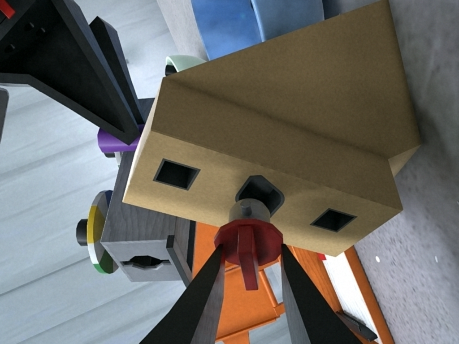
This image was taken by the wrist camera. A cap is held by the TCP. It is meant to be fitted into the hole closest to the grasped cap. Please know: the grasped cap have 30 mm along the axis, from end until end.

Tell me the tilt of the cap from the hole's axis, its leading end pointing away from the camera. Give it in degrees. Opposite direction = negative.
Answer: 8.7
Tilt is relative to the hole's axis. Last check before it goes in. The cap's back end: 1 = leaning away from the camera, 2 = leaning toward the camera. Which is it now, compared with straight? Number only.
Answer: 2
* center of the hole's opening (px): (259, 199)
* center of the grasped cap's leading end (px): (249, 209)
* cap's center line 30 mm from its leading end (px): (248, 271)
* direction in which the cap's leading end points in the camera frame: [0.05, -0.66, 0.75]
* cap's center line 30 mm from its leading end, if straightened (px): (249, 278)
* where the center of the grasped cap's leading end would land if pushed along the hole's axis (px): (249, 197)
